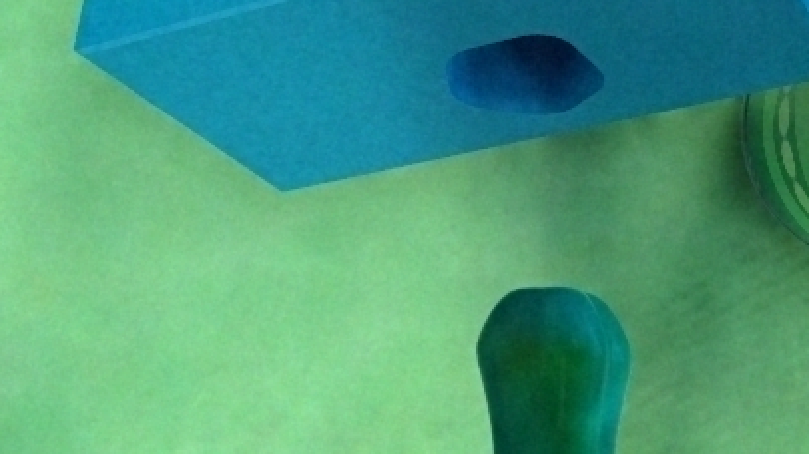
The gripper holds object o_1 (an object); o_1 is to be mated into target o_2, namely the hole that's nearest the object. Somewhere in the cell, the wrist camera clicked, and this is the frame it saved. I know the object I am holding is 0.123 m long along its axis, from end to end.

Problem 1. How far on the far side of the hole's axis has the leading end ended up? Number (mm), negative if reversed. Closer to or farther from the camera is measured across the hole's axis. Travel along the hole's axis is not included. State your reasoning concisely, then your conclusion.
Leading end at (552, 290), hole at (525, 76)
Gap along the axis ≈ 24.0 mm
Pushed straight in, it lands at (552, 103)
Its miss has a component of 26.8 px away from the camera
Scale that way ≈ 4.04 px/mm
Offset = 26.8 / 4.04 = 6.6 mm
Final answer: 6.6
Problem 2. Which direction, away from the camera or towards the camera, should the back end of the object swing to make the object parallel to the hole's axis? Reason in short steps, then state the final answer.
Leading end at (552, 290)
10 mm back along its center line: (551, 380)
If it were straight, that would be at (552, 376)
The difference has a component of 5.9 px away from the camera
At about 2.86 px/mm, that's 5.9 / 2.86 = 2.1 mm
Its back end leans asin(2.1 / 10) = 12° that way, so its leading end points towards the camera
Final answer: towards
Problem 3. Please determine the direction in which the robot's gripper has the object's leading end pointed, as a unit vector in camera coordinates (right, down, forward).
[0.00, -0.94, 0.34]
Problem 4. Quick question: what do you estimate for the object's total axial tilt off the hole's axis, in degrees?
12°
